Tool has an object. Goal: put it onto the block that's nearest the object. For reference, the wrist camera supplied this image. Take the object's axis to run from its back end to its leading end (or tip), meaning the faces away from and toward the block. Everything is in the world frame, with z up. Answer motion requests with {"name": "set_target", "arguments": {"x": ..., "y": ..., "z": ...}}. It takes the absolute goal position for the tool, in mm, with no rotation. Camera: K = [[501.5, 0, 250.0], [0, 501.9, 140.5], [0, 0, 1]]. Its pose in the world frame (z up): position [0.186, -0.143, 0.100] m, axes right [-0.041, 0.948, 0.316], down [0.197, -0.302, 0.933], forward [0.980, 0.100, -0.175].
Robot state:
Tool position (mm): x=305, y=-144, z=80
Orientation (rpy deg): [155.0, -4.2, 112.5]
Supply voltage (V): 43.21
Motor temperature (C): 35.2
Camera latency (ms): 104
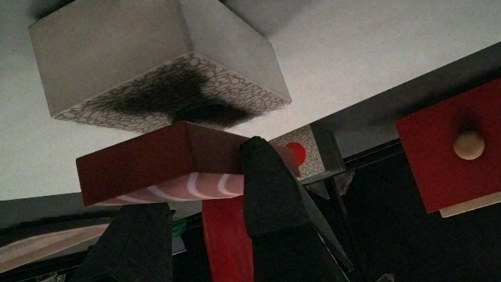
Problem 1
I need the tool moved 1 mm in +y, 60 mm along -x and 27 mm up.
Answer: {"name": "set_target", "arguments": {"x": 245, "y": -143, "z": 107}}
